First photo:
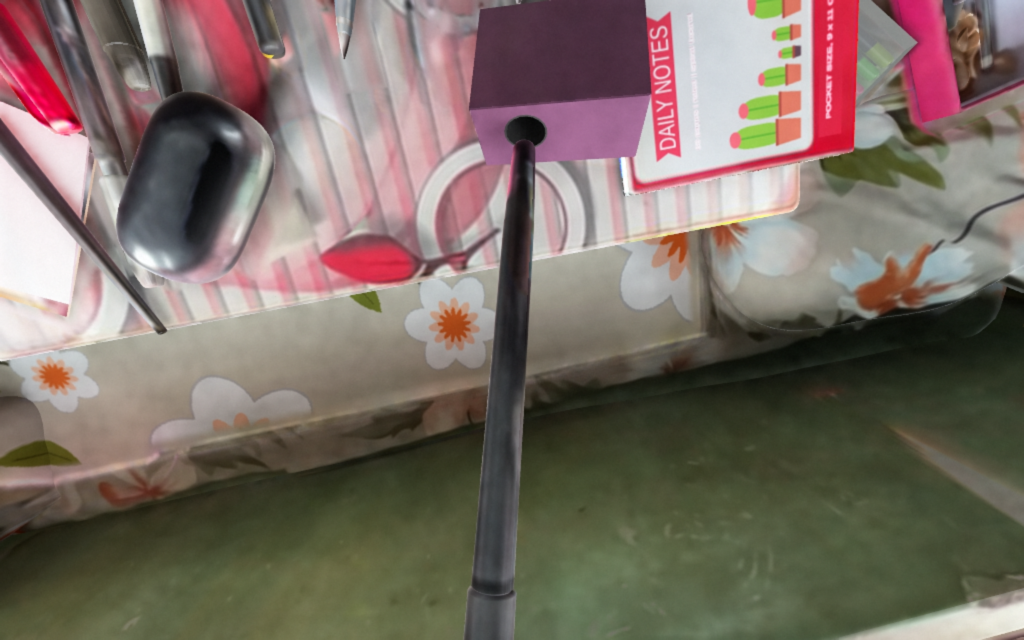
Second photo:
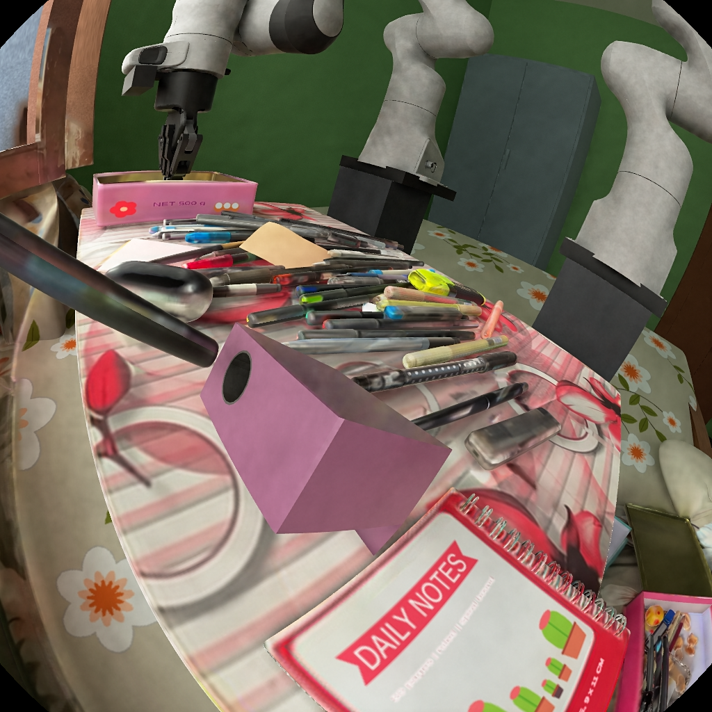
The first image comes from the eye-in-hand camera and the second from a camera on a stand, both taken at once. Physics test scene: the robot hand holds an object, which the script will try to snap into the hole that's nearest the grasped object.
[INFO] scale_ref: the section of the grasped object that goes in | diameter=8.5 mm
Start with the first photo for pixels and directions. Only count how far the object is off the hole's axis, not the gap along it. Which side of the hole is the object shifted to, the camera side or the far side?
The camera side, 3.0 mm.
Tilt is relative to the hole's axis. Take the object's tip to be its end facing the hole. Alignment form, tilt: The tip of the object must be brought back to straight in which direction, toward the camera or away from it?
The tip must be brought back 3° toward the camera.
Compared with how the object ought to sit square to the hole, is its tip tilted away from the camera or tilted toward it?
Away from the camera
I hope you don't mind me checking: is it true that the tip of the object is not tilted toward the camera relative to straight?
Yes
